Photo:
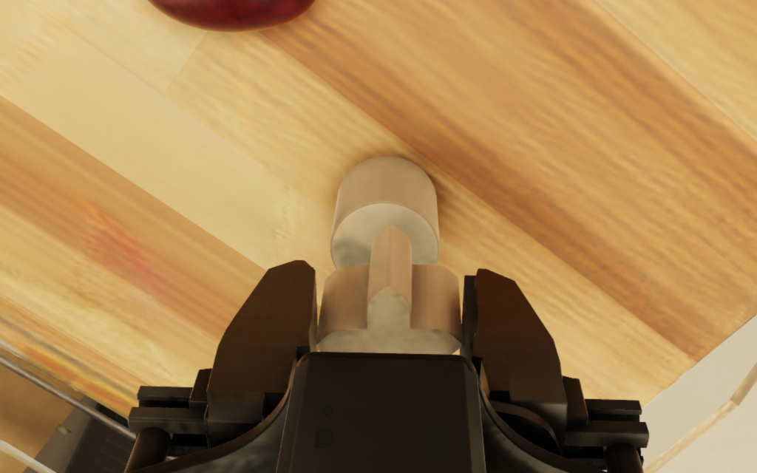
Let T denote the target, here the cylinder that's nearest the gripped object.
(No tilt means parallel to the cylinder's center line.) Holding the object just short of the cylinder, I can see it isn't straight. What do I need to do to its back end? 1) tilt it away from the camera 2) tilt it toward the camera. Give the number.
2

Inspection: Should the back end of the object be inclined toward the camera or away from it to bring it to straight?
The back end should be inclined 6° toward the camera.

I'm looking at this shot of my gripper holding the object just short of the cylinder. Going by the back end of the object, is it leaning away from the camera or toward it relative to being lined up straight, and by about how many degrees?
Away from the camera, 6°

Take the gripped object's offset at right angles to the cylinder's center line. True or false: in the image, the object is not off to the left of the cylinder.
True

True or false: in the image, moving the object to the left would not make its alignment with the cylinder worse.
True

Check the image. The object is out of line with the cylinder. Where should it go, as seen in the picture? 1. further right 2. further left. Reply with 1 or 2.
2
